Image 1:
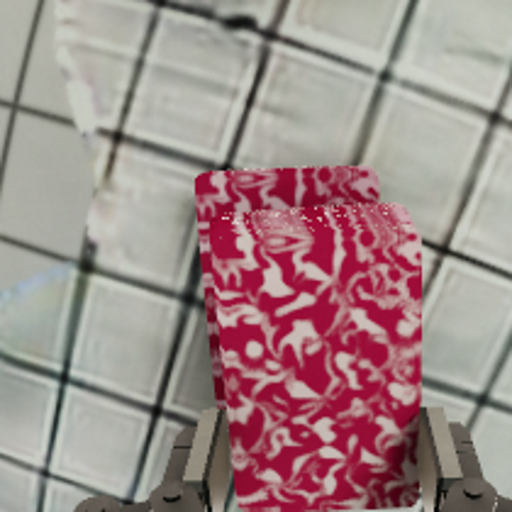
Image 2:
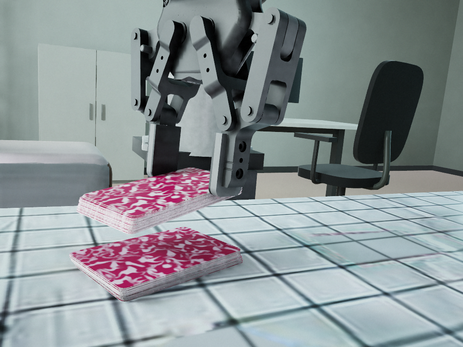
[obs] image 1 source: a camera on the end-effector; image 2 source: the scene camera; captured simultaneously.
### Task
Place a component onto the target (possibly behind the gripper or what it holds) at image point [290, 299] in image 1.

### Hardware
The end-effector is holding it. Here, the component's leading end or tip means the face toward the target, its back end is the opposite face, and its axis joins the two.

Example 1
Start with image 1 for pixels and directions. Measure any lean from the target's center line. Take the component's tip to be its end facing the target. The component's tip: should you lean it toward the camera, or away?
toward

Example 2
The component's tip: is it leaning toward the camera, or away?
away

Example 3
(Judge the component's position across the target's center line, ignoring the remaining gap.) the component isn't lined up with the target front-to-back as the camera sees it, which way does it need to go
forward, toward the camera

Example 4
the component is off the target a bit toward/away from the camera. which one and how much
away, 6.9 mm

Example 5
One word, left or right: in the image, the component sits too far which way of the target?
right

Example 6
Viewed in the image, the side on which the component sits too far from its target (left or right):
Right
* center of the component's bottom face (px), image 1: (317, 354)
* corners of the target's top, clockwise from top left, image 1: (191, 173), (374, 164), (377, 412), (217, 416)
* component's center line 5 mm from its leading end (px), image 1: (317, 359)
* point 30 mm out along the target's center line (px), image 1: (284, 332)
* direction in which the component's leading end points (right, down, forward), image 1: [0.03, -0.28, 0.96]
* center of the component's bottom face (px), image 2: (163, 201)
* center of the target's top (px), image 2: (159, 250)
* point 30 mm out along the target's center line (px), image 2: (161, 203)
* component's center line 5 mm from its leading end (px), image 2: (162, 193)
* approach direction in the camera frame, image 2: [-0.07, 0.98, 0.18]
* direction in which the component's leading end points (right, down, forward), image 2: [0.03, 0.97, 0.26]
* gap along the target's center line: 27.9 mm
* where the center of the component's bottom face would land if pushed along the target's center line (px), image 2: (161, 243)
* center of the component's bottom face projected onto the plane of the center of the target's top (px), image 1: (318, 321)

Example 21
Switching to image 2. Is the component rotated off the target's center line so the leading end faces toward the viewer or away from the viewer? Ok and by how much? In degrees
4 degrees away

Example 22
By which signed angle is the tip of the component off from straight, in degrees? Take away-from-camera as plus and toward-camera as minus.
+4°
